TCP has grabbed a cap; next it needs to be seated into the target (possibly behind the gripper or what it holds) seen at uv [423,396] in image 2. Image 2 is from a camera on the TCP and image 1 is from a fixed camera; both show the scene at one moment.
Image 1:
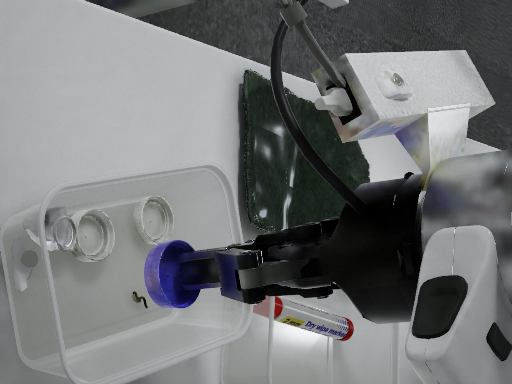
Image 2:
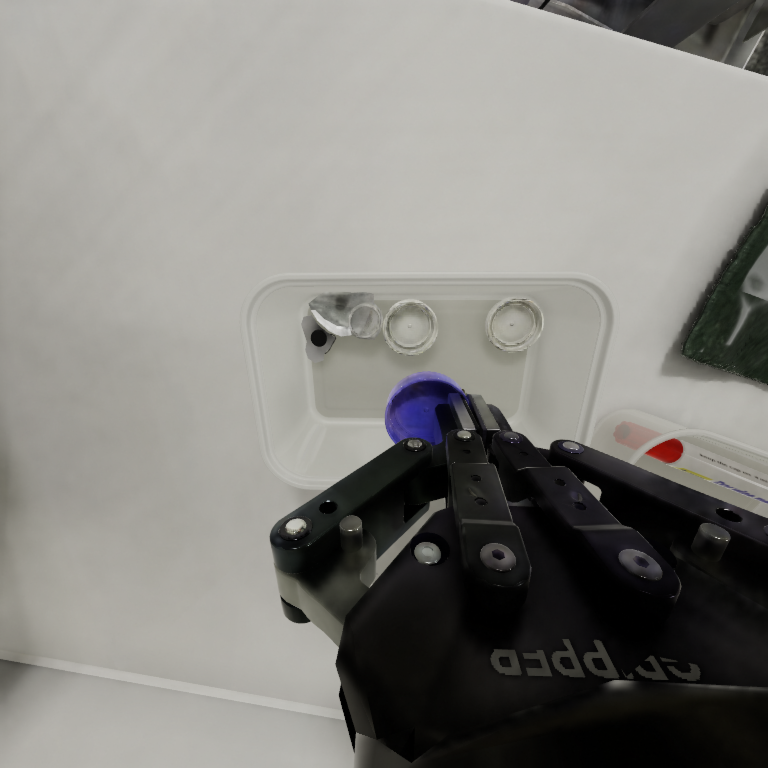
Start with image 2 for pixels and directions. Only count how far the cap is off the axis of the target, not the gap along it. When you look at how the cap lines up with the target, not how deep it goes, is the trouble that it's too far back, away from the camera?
Yes
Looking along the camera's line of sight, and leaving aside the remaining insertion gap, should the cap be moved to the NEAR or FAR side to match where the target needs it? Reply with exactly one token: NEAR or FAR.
NEAR
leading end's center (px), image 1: [166, 275]
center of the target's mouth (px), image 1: [158, 267]
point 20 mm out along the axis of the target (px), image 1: [184, 264]
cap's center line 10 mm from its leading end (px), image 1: [179, 274]
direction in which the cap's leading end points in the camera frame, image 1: [-0.80, 0.12, 0.59]
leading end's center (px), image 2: [426, 408]
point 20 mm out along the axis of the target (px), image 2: [426, 414]
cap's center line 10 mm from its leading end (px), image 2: [427, 418]
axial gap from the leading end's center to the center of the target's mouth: 3.5 mm
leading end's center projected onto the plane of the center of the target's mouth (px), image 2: [425, 405]
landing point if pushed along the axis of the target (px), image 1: [161, 275]
